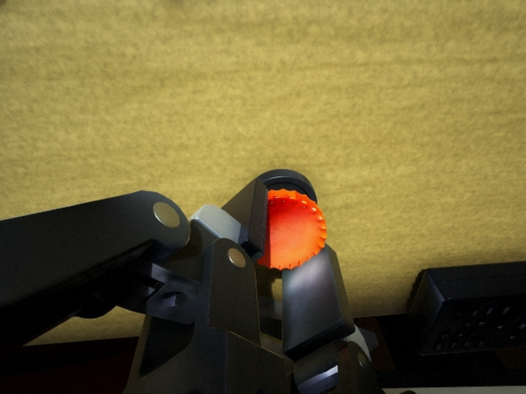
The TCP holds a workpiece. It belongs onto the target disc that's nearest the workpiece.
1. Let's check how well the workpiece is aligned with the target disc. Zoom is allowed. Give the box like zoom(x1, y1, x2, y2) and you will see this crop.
zoom(170, 110, 370, 310)
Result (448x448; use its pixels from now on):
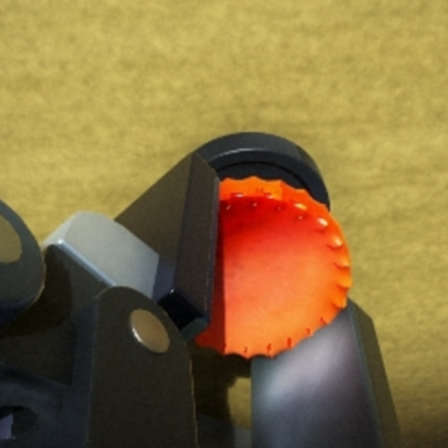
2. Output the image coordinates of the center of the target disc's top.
(249, 218)
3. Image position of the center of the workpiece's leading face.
(250, 260)
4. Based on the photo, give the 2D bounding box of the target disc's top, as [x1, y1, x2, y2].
[167, 148, 330, 280]
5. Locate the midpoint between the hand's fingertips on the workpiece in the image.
(237, 273)
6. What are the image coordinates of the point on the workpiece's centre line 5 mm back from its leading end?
(250, 277)
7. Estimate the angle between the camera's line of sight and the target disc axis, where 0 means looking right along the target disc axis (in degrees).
37
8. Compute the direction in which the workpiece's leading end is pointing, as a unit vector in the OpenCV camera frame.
[0.06, -0.47, 0.88]
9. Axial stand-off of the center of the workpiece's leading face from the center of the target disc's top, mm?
20 mm
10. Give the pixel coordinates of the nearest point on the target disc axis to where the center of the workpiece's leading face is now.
(261, 287)
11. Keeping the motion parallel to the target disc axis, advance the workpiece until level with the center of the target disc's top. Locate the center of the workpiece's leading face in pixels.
(239, 192)
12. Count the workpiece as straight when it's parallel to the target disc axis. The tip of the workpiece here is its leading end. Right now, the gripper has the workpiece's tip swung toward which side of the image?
Right
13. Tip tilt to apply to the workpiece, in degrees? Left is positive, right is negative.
+6°
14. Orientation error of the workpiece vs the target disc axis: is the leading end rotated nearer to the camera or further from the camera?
further
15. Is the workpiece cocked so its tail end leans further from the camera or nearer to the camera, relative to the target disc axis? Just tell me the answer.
nearer
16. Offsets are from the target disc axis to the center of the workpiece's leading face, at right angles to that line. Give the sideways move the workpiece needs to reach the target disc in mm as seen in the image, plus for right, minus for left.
+1 mm
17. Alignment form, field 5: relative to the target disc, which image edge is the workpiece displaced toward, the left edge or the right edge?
Left edge
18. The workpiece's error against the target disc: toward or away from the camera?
Toward
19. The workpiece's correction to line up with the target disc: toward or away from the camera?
Away
